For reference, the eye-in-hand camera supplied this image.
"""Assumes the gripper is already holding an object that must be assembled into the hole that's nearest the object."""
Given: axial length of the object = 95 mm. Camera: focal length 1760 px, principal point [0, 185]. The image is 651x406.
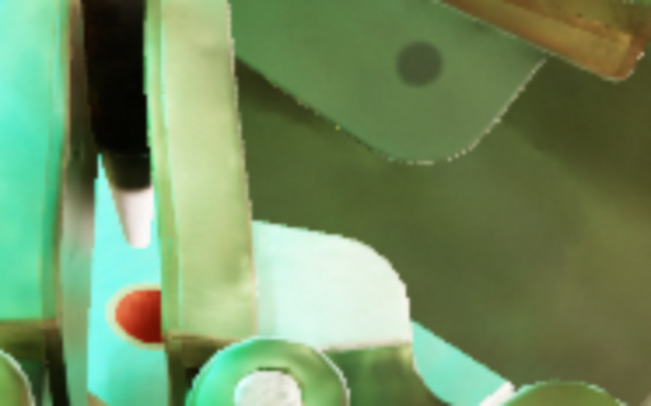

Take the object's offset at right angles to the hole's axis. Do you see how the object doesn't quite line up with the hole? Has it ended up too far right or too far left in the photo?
It's ended up too far left.
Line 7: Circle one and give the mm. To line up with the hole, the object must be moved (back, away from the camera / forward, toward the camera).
Forward, toward the camera, 4 mm
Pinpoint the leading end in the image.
[136, 241]
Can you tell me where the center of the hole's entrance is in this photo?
[154, 315]
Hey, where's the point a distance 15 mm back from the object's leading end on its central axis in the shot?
[124, 122]
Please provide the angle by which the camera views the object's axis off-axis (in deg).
49
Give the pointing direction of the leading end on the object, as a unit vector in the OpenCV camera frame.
[0.13, 0.77, 0.62]
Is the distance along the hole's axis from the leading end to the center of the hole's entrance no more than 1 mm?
No
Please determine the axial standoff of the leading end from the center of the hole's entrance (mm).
7
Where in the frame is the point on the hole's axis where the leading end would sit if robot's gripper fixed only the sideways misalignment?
[148, 266]
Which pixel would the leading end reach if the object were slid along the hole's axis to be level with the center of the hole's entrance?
[142, 291]
